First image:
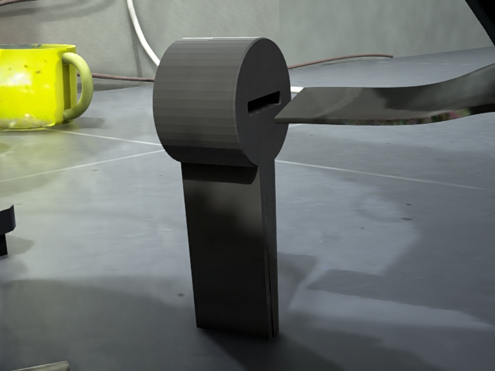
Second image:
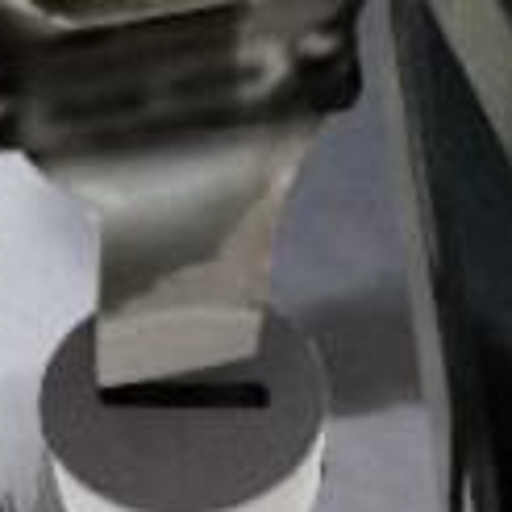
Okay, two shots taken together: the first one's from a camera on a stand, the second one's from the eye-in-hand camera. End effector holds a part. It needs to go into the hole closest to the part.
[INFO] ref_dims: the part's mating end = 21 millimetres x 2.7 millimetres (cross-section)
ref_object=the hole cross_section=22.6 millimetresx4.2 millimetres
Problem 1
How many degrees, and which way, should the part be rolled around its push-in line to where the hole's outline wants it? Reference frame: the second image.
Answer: 17° clockwise.

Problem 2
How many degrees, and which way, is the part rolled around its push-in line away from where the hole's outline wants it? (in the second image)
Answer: 17° counterclockwise.
